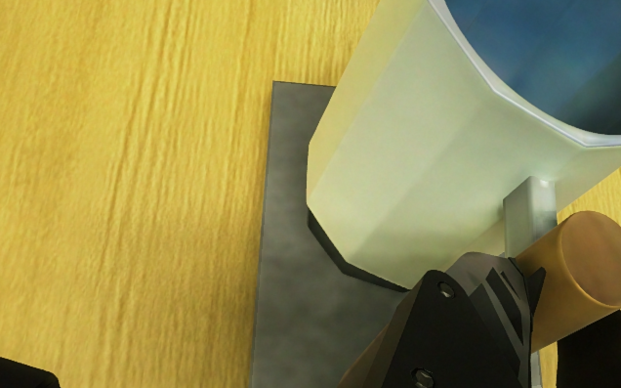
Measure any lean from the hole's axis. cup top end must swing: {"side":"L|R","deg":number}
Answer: {"side":"L","deg":15}

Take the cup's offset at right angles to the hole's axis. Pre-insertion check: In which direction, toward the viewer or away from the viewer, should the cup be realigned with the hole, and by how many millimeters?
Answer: Away from the viewer, 13.7 mm

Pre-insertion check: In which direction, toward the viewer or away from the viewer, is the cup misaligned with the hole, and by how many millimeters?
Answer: Toward the viewer, 13.7 mm

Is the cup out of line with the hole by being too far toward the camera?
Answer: Yes

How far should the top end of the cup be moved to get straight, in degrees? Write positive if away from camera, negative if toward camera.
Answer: -8°

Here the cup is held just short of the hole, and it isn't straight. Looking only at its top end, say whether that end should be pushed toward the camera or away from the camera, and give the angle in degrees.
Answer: Toward the camera, 8°

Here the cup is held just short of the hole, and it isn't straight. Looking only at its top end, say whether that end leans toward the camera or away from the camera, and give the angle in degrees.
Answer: Away from the camera, 8°
